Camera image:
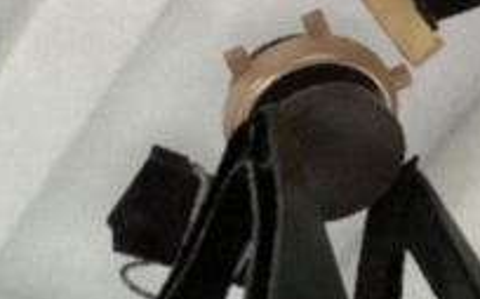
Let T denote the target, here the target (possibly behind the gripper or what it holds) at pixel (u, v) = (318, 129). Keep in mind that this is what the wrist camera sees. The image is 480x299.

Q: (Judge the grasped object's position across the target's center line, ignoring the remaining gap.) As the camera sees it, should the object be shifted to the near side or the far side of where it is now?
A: the near side
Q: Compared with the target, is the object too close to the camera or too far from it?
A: Too far
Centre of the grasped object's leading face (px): (325, 146)
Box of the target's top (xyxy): [232, 53, 398, 196]
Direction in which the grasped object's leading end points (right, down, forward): [-0.30, -0.54, 0.79]
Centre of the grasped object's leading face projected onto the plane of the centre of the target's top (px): (320, 136)
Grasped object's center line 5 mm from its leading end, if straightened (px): (331, 159)
